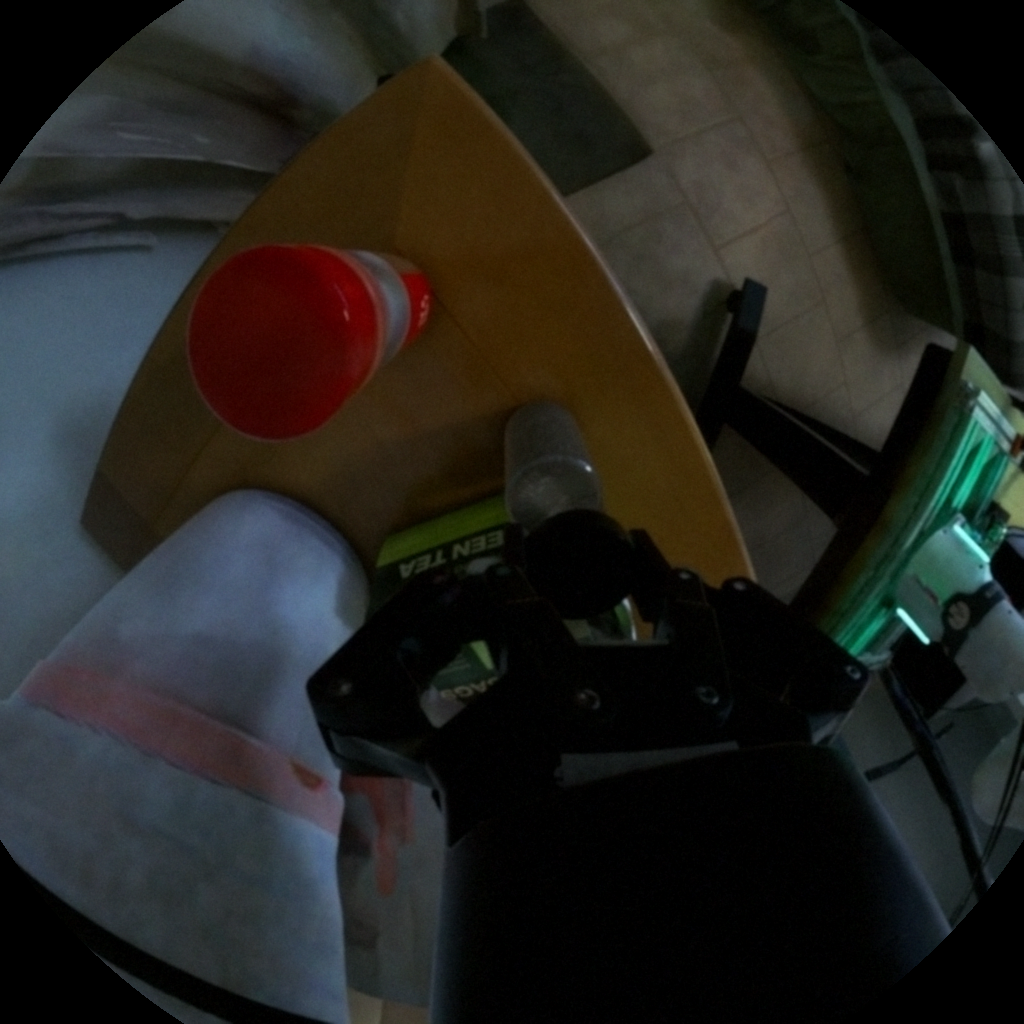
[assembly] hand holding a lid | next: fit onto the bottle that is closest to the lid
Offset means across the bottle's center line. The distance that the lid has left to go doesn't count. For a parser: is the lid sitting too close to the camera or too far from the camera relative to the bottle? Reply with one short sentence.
It is too far from the camera.
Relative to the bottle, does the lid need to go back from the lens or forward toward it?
Forward toward the lens, 11.7 mm.
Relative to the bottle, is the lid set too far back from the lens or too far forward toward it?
Too far back from the lens, 11.7 mm.
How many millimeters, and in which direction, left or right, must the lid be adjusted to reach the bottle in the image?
3.7 mm, left
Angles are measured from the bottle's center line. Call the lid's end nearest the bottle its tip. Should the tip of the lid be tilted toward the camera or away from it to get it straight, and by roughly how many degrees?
Toward the camera, 4°
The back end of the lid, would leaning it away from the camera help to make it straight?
Yes
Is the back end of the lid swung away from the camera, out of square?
No
